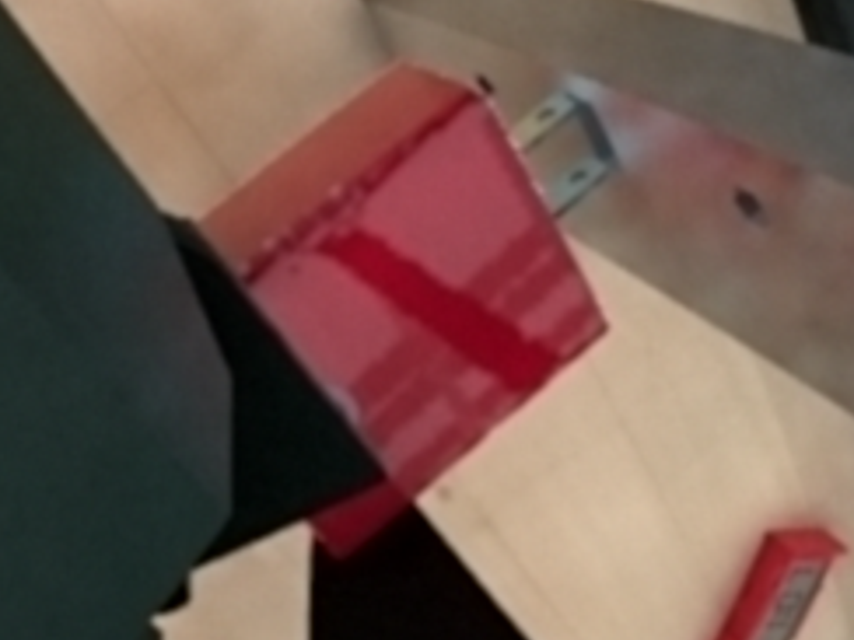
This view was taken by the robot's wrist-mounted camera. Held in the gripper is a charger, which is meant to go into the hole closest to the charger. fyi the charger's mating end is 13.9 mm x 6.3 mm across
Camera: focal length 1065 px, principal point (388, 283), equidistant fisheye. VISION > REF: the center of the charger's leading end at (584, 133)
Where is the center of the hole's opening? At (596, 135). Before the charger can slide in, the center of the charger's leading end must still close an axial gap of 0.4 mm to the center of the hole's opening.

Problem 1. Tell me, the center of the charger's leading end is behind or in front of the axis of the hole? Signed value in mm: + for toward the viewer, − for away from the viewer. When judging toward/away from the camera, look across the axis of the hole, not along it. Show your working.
Leading end at (584, 133), hole at (596, 135)
Gap along the axis ≈ 0.4 mm
Pushed straight in, it lands at (586, 131)
Its miss has a component of 5.7 px away from the viewer
Scale that way ≈ 2.16 px/mm
Offset = 5.7 / 2.16 = 2.6 mm
Answer: -2.6
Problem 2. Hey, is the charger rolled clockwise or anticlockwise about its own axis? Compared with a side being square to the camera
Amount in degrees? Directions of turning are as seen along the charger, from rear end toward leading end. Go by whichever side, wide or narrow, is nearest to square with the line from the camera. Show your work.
Across its leading end, its midline runs from (566, 97) to (600, 166)
Square to the camera, that would run from (555, 98) to (612, 167)
So it's rolled about 33° clockwise
Answer: clockwise, 33 degrees
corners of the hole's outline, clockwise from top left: (564, 92), (591, 103), (628, 178), (601, 164)
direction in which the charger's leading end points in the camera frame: [0.76, -0.63, 0.14]
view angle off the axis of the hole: 70 degrees
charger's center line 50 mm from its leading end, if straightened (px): (331, 337)
